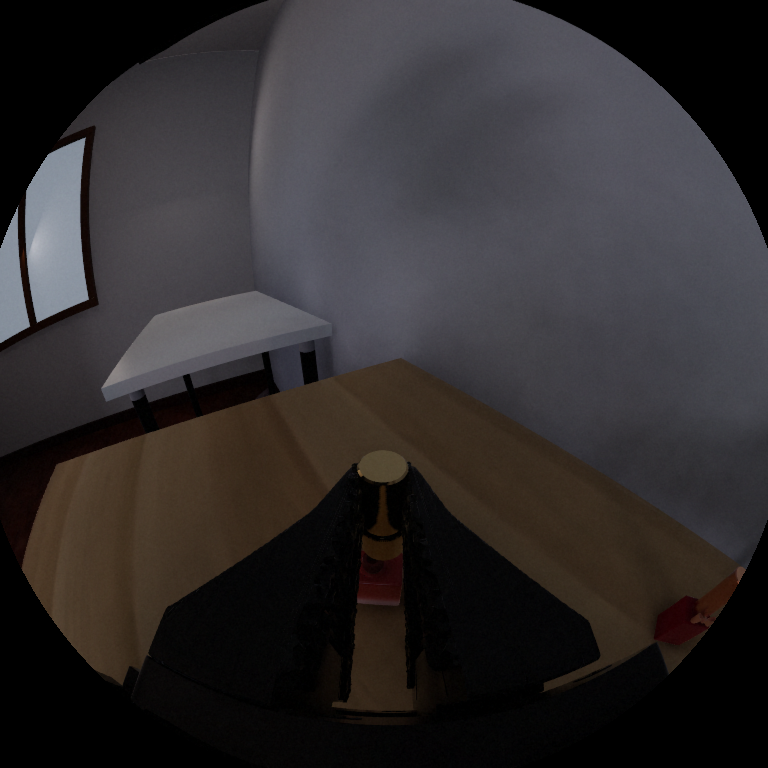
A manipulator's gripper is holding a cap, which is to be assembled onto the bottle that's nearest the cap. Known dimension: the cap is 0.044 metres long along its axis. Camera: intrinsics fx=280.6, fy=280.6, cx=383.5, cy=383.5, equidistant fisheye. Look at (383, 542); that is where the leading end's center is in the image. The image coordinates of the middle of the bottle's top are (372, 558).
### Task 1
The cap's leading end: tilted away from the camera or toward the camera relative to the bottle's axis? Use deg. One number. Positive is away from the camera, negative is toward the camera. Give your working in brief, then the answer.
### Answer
If it were straight, the cap would be seen about 30° from end-on
It's seen about 31° from end-on
Its upper end leans 31 - 30 = 1° away from the camera, so its leading end points toward the camera
Answer: -1
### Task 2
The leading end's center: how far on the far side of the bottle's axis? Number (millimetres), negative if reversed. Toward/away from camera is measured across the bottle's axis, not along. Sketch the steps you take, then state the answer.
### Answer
Leading end at (383, 542), bottle at (372, 558)
Gap along the axis ≈ 32.6 mm
Pushed straight on, it lands at (383, 573)
Its miss has a component of 15.8 px toward the camera
Scale that way ≈ 1.71 px/mm
Offset = 15.8 / 1.71 = 9.2 mm
Answer: -9.2
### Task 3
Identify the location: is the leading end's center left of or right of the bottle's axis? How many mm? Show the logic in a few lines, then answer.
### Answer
Leading end at (383, 542), bottle at (372, 558)
Gap along the axis ≈ 32.6 mm
Pushed straight on, it lands at (383, 573)
Its miss has a component of 10.5 px right
Scale that way ≈ 2.03 px/mm
Offset = 10.5 / 2.03 = 5.2 mm
Answer: right, 5.2 mm
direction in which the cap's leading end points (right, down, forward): [0.00, 0.89, 0.45]
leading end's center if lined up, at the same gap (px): (369, 524)
